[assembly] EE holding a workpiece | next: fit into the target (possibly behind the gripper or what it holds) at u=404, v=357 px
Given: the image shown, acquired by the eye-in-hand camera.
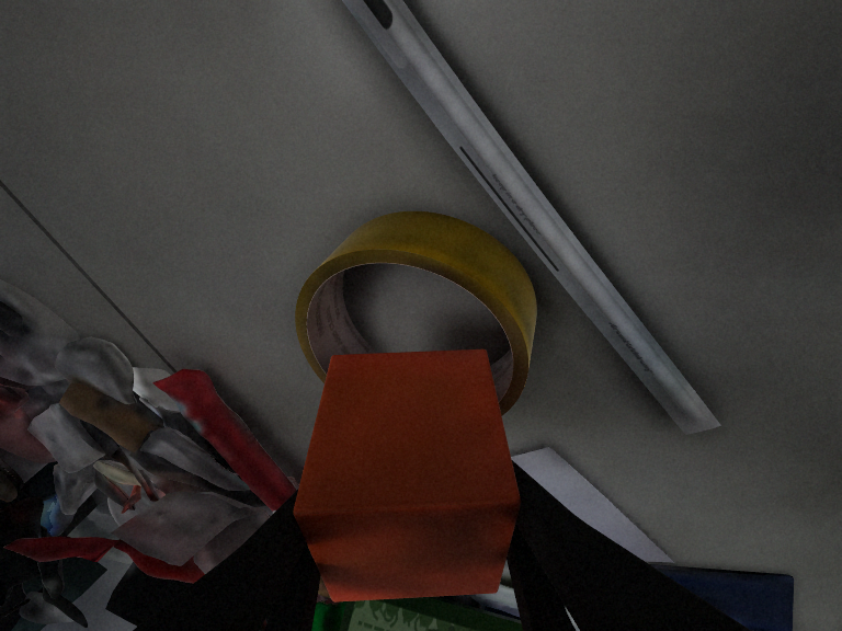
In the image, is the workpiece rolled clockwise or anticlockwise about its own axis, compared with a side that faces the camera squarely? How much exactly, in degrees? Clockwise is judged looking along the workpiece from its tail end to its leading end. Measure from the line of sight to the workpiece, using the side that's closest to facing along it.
Anticlockwise, 1°
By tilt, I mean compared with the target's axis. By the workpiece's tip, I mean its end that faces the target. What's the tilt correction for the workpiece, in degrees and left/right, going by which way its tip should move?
18° right
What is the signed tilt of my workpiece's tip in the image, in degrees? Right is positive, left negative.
-18°
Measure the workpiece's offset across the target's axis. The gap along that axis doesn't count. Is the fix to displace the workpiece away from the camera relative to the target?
No
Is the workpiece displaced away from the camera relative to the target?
Yes
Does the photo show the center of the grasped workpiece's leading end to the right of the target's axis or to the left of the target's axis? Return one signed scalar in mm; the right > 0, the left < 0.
9
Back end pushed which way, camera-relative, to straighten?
Away from the camera.
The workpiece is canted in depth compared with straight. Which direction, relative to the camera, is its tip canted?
Away from the camera
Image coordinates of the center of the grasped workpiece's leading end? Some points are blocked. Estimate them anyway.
(411, 404)
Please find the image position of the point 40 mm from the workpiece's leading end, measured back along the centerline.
(414, 522)
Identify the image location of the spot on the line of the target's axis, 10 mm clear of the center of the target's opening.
(394, 376)
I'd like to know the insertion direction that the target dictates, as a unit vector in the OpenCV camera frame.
[0.29, -0.57, 0.77]
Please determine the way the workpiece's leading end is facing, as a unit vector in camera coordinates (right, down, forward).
[-0.04, -0.59, 0.80]
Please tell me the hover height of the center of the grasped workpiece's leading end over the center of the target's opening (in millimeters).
11 mm
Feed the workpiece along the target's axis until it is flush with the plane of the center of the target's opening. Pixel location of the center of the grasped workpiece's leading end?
(421, 381)
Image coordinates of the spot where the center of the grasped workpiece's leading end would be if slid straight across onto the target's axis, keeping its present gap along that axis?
(393, 379)
